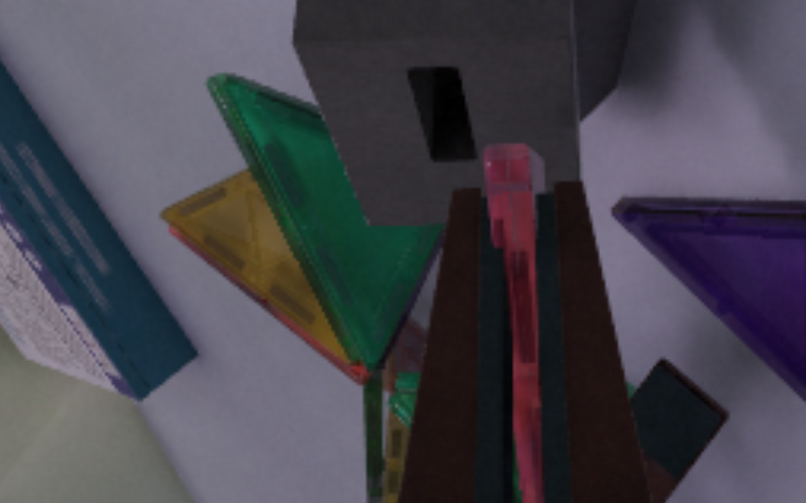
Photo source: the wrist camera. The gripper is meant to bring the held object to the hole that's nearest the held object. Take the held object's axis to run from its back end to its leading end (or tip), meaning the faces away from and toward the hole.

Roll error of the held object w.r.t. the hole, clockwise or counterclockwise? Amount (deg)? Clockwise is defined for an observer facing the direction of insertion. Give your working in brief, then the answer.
Across its leading end, its midline runs from (510, 161) to (543, 159)
Matched to the hole, that would run from (510, 160) to (543, 159)
So it's rolled about 0°
=> 0°

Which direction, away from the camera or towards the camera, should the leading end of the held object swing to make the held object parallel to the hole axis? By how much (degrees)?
towards, 23°

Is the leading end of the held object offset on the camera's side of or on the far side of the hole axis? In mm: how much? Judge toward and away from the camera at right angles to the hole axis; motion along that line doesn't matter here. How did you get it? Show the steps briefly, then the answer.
Leading end at (527, 160), hole at (444, 117)
Gap along the axis ≈ 9.8 mm
Pushed straight in, it lands at (527, 111)
Its miss has a component of 6.7 px towards the camera
Scale that way ≈ 2.33 px/mm
Offset = 6.7 / 2.33 = 2.9 mm
=> camera's side, 2.9 mm

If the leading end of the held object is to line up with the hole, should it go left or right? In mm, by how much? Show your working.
Leading end at (527, 160), hole at (444, 117)
Gap along the axis ≈ 9.8 mm
Pushed straight in, it lands at (527, 111)
Its miss has a component of 82.7 px right
Scale that way ≈ 5.33 px/mm
Offset = 82.7 / 5.33 = 15.5 mm
=> left, 15.5 mm

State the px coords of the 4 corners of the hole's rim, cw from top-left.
(405, 68), (458, 66), (478, 160), (432, 161)

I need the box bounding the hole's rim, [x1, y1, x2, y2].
[405, 66, 478, 161]

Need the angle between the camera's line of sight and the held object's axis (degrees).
43°
